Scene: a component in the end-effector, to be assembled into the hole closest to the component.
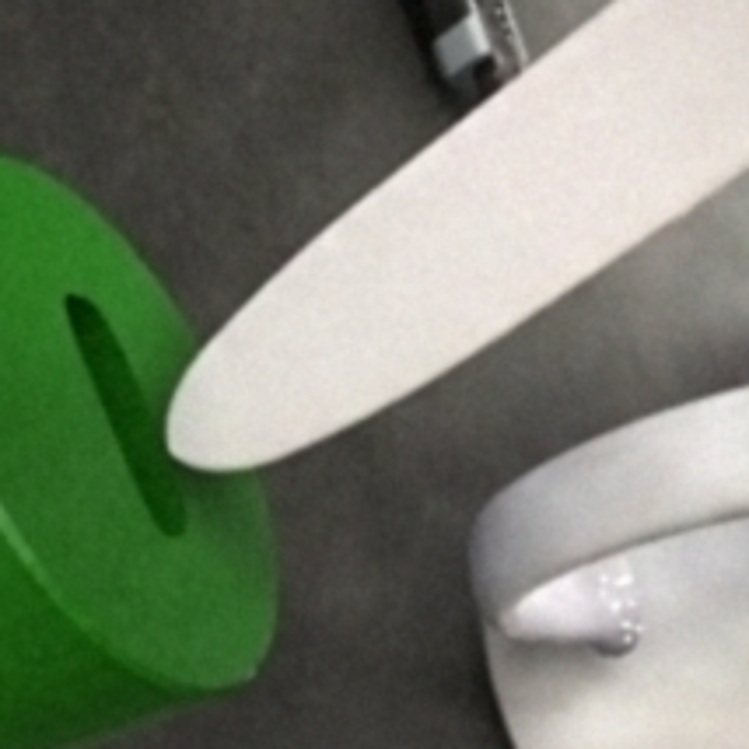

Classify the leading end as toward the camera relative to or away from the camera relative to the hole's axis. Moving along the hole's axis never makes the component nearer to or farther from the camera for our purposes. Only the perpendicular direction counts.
away
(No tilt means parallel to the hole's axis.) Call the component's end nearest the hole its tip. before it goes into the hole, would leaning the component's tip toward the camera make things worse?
yes
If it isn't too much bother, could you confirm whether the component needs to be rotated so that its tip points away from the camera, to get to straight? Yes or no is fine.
Yes
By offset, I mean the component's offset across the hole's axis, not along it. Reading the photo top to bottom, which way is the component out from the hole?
Toward the bottom
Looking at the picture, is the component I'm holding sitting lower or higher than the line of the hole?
lower
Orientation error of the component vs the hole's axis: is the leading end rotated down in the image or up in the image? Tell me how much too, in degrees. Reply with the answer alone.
9 degrees down
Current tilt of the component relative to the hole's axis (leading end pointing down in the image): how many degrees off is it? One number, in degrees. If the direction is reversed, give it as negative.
9
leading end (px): (174, 452)
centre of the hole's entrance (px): (130, 414)
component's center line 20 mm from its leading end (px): (387, 296)
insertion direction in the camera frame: [-0.83, 0.40, 0.39]
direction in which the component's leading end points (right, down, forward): [-0.79, 0.56, 0.25]
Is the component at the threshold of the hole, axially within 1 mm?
yes
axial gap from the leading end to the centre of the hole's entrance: 0.0010 m
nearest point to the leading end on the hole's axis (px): (140, 408)
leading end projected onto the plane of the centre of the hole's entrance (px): (164, 457)
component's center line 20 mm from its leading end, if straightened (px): (405, 334)
